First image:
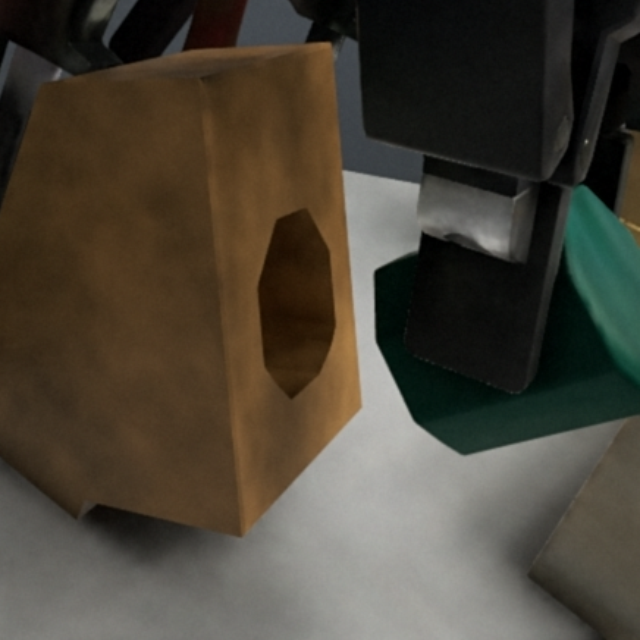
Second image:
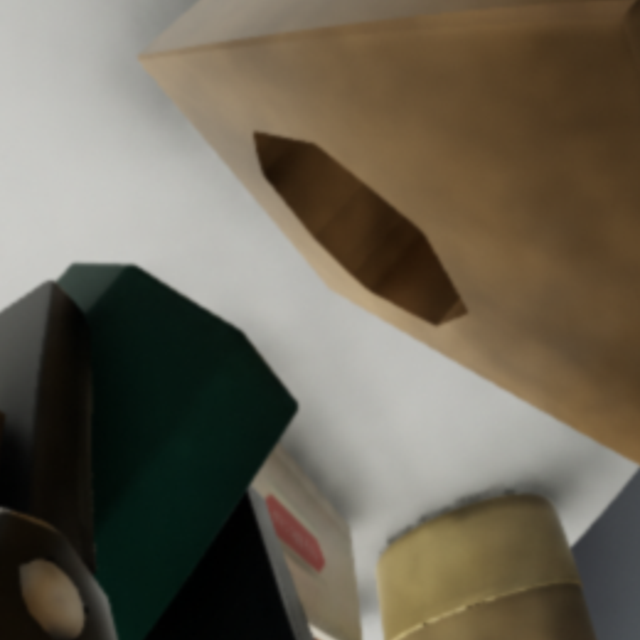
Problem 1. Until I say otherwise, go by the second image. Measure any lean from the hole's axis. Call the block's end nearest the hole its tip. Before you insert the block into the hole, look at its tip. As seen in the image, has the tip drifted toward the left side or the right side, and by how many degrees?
The left side, 9 degrees
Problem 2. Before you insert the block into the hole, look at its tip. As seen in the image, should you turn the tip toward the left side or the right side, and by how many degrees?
The right side, 9 degrees
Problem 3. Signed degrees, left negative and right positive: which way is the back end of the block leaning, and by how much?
+9°
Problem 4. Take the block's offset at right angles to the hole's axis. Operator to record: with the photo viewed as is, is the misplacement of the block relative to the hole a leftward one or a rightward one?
Leftward
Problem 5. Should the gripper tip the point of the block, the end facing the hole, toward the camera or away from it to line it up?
Toward the camera
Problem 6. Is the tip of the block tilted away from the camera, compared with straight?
Yes
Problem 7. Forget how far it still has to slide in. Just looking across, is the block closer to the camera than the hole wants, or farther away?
farther away
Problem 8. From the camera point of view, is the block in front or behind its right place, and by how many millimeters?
Behind, 4.1 mm
